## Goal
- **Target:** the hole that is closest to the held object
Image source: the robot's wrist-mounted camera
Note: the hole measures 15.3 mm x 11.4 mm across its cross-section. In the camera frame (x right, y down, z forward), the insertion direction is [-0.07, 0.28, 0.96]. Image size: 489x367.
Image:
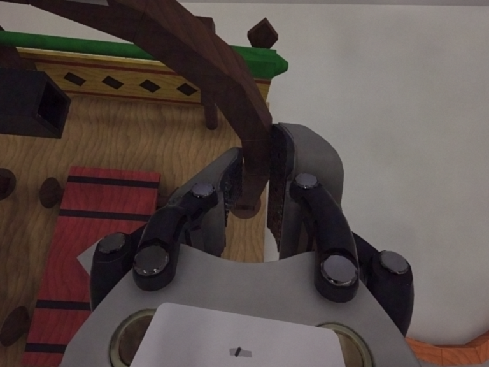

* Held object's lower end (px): [245, 199]
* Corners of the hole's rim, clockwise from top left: [235, 194], [254, 196], [253, 210], [234, 208]
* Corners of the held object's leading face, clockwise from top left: [237, 193], [254, 194], [254, 206], [236, 204]
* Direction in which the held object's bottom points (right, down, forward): [-0.10, 0.35, 0.93]
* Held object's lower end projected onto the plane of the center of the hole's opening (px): [244, 204]
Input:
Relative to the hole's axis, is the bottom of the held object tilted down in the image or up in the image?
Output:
Down
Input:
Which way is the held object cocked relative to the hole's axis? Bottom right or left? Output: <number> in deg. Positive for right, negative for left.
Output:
-1.5
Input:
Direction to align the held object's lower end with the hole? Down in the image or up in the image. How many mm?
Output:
Up, 1 mm
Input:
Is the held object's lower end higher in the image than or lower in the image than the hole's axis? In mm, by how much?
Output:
Lower, 1 mm
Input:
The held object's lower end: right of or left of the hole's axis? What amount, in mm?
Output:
0 mm
